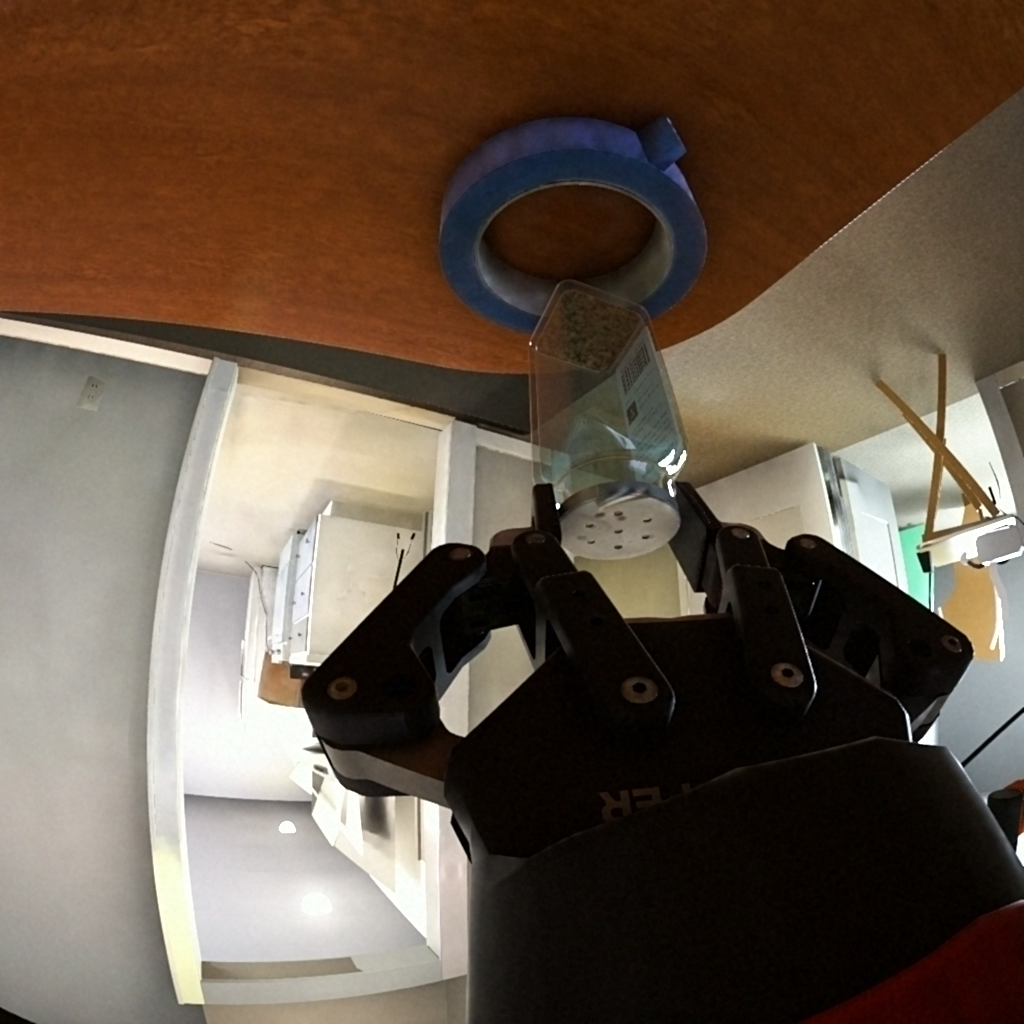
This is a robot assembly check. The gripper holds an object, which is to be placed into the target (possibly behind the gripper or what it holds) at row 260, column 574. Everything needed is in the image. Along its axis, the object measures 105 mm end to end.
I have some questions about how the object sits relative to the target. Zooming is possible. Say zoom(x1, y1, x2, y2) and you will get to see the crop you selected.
zoom(280, 80, 880, 680)
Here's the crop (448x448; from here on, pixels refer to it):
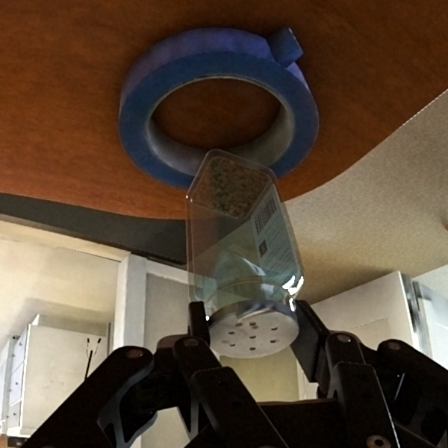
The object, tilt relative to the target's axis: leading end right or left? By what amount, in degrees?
left, 2°
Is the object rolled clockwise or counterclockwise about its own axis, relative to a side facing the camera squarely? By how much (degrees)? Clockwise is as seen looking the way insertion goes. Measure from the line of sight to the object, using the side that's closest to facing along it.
clockwise, 33°
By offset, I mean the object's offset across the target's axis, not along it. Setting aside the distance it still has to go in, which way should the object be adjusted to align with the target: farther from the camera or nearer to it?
Nearer
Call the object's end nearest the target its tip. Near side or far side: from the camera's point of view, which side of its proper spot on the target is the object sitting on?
Far side
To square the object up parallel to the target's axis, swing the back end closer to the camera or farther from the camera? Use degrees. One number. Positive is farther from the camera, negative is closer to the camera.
14
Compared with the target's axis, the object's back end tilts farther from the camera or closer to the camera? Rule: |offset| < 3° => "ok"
closer
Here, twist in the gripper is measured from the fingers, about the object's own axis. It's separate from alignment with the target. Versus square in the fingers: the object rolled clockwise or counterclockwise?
clockwise
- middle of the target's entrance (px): (220, 134)
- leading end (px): (228, 183)
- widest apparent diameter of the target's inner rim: 143 px
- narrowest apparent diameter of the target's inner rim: 100 px
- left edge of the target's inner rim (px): (149, 142)
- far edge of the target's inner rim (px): (225, 179)
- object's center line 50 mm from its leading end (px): (238, 241)
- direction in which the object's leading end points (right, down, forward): [0.01, -0.84, 0.55]
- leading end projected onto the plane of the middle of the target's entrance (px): (227, 173)
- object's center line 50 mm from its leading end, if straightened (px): (235, 256)
